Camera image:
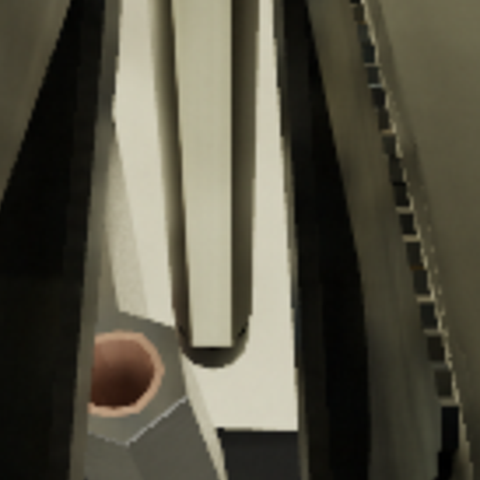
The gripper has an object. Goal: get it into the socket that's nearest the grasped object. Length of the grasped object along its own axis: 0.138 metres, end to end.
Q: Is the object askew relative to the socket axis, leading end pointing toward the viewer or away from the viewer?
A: away
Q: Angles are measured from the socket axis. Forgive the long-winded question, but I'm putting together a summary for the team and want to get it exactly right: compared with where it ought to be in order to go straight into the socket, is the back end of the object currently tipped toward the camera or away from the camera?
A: Toward
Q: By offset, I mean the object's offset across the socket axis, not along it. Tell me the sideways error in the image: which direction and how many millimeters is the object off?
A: Right, 10.8 mm
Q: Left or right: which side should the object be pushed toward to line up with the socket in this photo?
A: left
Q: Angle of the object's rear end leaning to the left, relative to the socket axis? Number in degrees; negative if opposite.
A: -5
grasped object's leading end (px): (212,338)
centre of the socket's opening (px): (116,373)
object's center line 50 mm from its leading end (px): (206,117)
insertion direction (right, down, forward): [0.22, 0.49, 0.85]
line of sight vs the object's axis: 21°
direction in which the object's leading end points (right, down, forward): [0.08, 0.40, 0.91]
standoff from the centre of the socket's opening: 2.1 mm
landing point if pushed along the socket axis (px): (215,347)
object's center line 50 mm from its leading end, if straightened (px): (122,68)
